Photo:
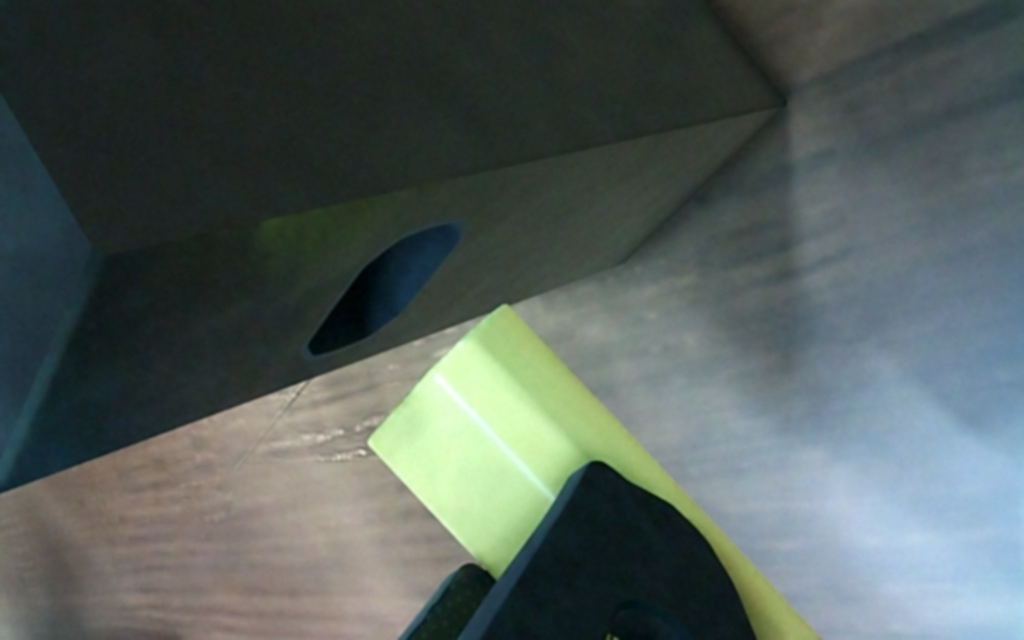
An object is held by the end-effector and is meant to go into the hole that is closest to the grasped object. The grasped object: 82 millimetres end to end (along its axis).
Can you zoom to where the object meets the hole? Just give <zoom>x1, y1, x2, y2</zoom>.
<zoom>180, 60, 720, 600</zoom>
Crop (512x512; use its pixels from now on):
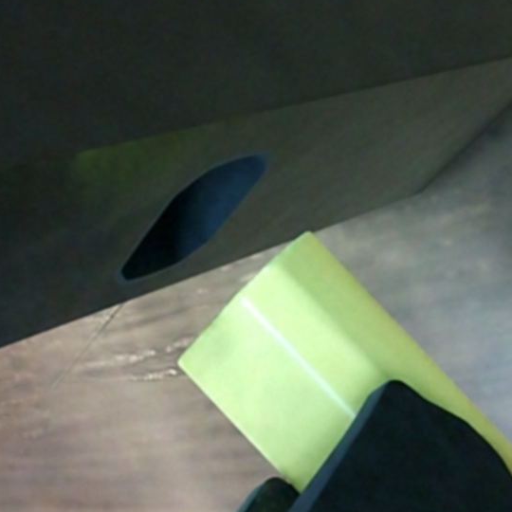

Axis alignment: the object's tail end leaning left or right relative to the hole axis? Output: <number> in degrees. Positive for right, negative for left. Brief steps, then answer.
Leading end at (240, 298)
10 mm back along its center line: (300, 361)
If it were straight, that would be at (287, 370)
The difference has a component of 15.0 px right
At about 8.78 px/mm, that's 15.0 / 8.78 = 1.7 mm
Its tail end leans asin(1.7 / 10) = 10° that way, so its leading end points left
Answer: 10

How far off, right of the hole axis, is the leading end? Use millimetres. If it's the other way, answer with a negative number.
-0.5

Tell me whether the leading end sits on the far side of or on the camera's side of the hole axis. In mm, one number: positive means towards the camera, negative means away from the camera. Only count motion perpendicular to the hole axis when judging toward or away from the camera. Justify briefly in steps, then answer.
Leading end at (240, 298), hole at (193, 220)
Gap along the axis ≈ 14.1 mm
Pushed straight in, it lands at (176, 202)
Its miss has a component of 24.3 px towards the camera
Scale that way ≈ 2.6 px/mm
Offset = 24.3 / 2.6 = 9.3 mm
Answer: 9.3

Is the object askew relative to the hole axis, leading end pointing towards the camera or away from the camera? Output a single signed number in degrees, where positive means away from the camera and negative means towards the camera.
-8

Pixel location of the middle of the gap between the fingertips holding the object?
(368, 460)
